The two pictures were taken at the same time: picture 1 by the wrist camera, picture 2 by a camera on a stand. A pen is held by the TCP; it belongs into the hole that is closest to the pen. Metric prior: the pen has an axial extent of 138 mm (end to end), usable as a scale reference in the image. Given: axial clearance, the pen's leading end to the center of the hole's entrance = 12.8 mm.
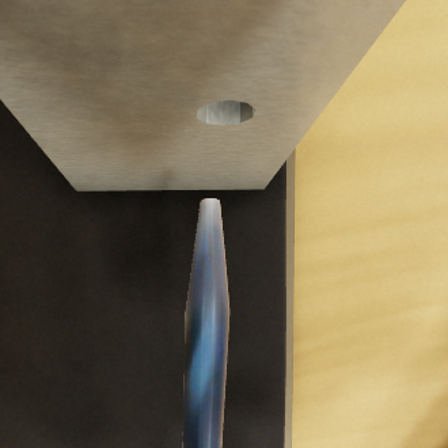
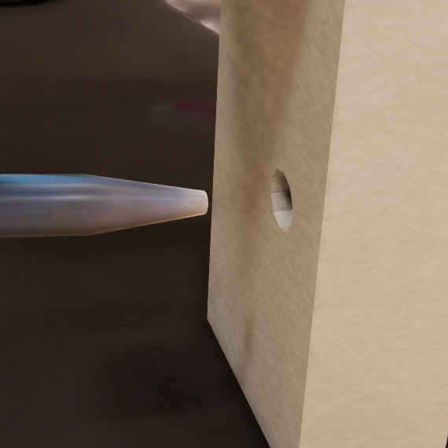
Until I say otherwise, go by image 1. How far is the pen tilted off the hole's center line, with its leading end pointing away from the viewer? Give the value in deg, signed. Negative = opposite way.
6
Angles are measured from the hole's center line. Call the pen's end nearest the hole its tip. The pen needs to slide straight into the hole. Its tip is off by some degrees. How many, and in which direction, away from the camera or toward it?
6 degrees, away from the camera.
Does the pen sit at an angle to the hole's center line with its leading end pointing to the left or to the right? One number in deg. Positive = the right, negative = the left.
1
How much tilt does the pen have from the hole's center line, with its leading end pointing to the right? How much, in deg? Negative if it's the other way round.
1
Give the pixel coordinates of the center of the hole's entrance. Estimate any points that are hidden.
(225, 113)
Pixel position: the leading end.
(210, 201)
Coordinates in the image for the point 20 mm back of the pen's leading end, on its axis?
(208, 314)
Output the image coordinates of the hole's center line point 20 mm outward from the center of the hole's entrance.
(224, 244)
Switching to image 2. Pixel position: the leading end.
(204, 202)
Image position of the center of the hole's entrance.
(281, 200)
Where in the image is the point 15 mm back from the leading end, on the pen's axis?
(115, 204)
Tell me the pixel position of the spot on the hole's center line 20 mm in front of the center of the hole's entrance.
(167, 214)
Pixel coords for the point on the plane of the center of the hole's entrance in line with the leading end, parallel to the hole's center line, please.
(275, 193)
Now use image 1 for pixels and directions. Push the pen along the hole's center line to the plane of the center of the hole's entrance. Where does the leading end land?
(209, 114)
